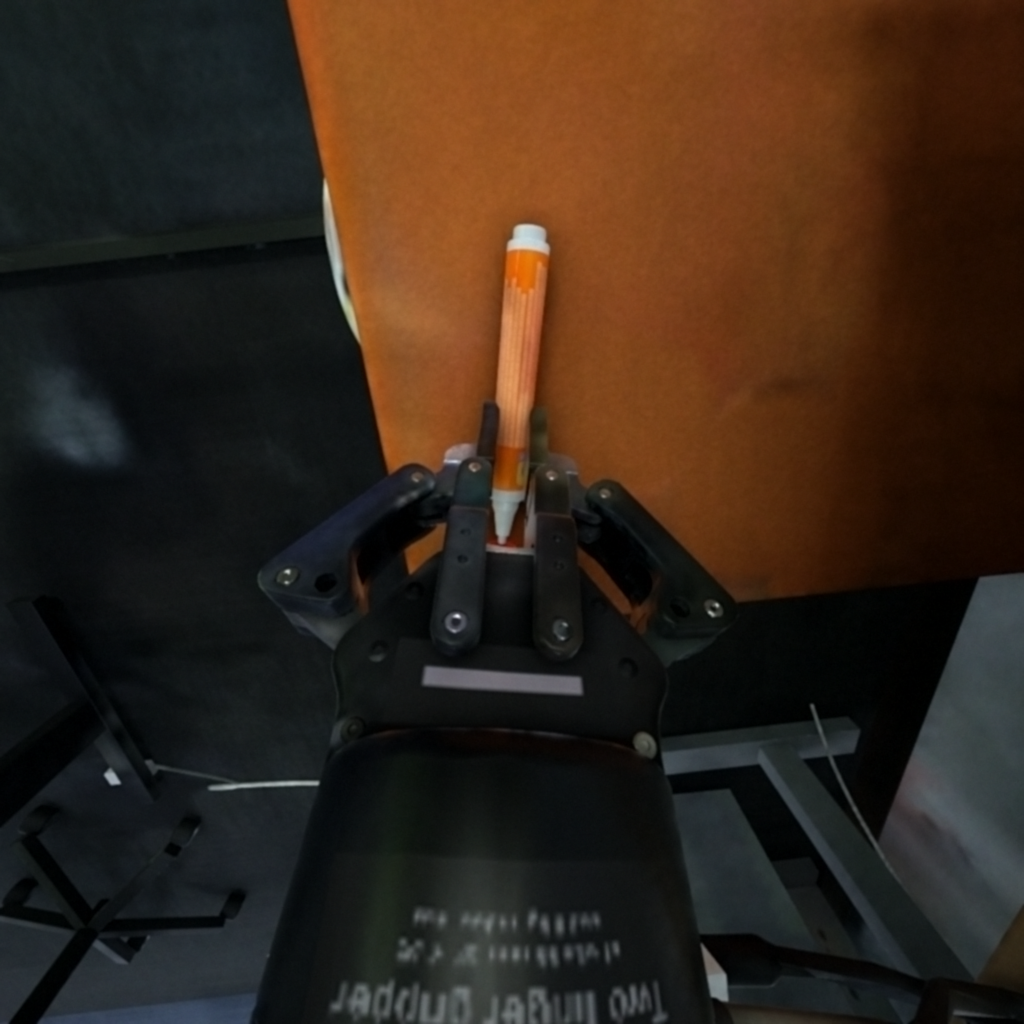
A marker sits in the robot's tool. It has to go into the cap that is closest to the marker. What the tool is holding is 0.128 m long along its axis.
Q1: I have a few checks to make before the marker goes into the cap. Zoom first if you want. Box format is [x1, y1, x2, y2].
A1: [440, 490, 540, 590]
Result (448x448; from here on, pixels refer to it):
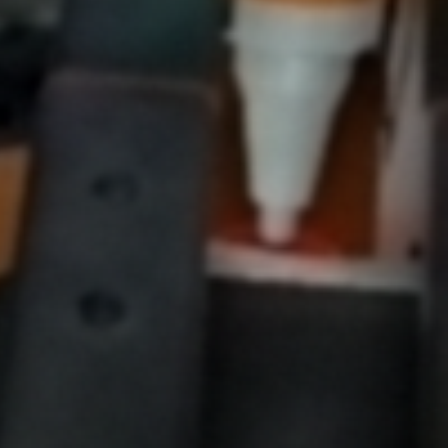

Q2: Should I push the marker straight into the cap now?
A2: Yes. It's lined up and straight, so guide it straight in.

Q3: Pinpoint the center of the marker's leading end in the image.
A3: (277,239)

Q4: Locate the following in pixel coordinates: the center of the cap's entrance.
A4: (275,254)

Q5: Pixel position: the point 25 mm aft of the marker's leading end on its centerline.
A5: (296,20)

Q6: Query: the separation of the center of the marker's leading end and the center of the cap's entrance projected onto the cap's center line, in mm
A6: 2.5 mm

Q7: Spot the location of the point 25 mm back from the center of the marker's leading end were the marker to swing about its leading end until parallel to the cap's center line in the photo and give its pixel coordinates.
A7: (298,20)

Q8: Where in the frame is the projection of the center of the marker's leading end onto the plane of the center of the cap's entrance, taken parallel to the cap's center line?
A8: (274,260)

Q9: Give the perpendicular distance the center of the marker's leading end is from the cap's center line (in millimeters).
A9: 1.6 mm
